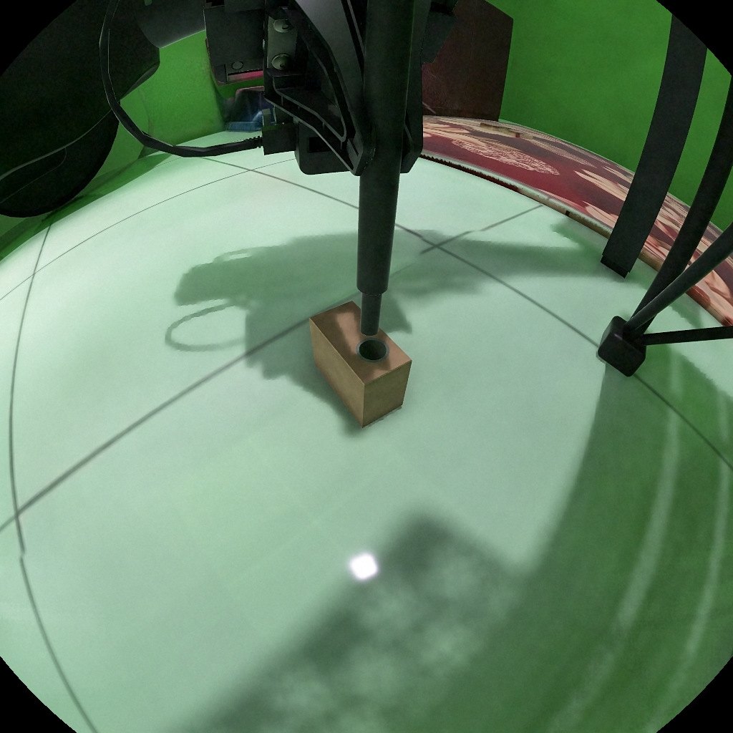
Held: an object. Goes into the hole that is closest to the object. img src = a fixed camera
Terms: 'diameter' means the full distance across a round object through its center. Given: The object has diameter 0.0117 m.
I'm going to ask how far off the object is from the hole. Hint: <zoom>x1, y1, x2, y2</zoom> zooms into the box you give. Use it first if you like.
<zoom>280, 260, 430, 410</zoom>
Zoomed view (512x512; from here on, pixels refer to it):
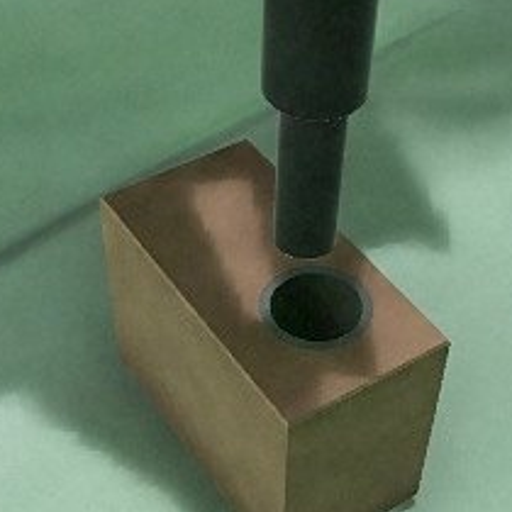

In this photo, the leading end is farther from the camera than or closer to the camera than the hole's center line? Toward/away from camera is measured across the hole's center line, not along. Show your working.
Leading end at (304, 241), hole at (316, 306)
Gap along the axis ≈ 15.6 mm
Pushed straight in, it lands at (300, 327)
Its miss has a component of 21.6 px closer to the camera
Scale that way ≈ 5.53 px/mm
Offset = 21.6 / 5.53 = 3.9 mm
Answer: closer

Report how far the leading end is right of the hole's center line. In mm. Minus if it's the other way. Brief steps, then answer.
Leading end at (304, 241), hole at (316, 306)
Gap along the axis ≈ 15.6 mm
Pushed straight in, it lands at (300, 327)
Its miss has a component of 14.8 px left
Scale that way ≈ 7.5 px/mm
Offset = 14.8 / 7.5 = 2.0 mm
Answer: -2.0

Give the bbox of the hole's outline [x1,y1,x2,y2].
[269, 273, 362, 341]

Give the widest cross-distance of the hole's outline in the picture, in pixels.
93

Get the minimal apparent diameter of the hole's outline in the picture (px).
68

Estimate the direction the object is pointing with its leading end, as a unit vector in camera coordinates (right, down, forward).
[-0.04, 0.64, 0.77]

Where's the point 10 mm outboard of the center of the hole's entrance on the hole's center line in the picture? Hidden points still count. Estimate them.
(319, 253)

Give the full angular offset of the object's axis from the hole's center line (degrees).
1
